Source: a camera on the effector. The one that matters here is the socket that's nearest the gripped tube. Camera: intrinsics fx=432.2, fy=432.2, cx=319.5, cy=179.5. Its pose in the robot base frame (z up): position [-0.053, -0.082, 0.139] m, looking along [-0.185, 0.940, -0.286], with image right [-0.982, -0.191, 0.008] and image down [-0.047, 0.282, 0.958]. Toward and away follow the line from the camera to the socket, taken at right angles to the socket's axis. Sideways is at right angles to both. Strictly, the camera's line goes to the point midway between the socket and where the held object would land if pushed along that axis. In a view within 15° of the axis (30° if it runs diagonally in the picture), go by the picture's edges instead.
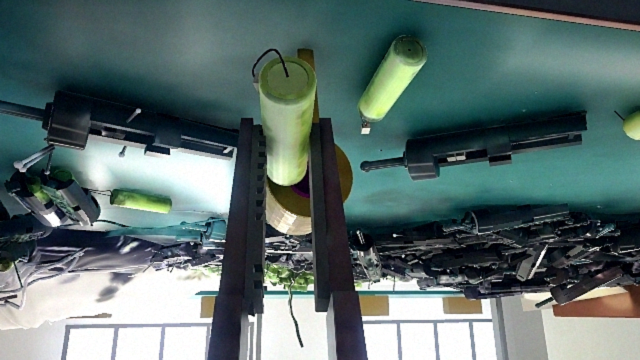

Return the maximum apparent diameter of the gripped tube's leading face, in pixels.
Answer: 41 px

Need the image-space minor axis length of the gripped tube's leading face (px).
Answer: 36 px

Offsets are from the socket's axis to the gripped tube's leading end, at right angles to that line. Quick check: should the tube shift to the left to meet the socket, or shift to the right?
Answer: It should shift to the right.

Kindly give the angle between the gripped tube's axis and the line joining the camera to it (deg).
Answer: 26°

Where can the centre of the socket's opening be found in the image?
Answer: [310, 174]

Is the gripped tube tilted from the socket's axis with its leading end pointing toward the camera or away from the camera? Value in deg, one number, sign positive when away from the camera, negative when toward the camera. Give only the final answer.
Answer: -5

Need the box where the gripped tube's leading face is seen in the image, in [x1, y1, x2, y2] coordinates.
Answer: [265, 150, 306, 187]

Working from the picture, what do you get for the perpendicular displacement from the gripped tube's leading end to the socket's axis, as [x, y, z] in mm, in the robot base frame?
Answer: [-9.5, 0.0, 0.4]

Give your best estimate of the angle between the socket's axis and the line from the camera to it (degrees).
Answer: 20°

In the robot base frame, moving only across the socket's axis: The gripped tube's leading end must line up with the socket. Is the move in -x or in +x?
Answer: -x

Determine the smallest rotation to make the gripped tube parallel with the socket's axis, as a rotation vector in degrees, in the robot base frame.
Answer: [-8, 0, -6]

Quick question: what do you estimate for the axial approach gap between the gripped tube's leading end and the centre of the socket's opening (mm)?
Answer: 4.4 mm

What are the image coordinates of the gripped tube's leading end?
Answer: [286, 168]

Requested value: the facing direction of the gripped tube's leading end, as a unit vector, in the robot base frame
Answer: [-0.11, 0.98, 0.14]

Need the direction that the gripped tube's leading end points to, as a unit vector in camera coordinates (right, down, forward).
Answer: [-0.08, 0.42, 0.91]

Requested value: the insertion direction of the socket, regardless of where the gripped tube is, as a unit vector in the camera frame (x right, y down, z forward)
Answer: [-0.19, 0.28, 0.94]

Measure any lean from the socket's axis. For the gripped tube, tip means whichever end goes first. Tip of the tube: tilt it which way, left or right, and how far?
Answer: 9° to the left

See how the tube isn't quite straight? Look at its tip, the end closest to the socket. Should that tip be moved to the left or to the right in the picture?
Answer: Left

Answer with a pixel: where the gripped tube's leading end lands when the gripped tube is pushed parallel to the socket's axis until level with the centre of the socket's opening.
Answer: [284, 172]

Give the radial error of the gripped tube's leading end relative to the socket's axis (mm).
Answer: 9.6 mm
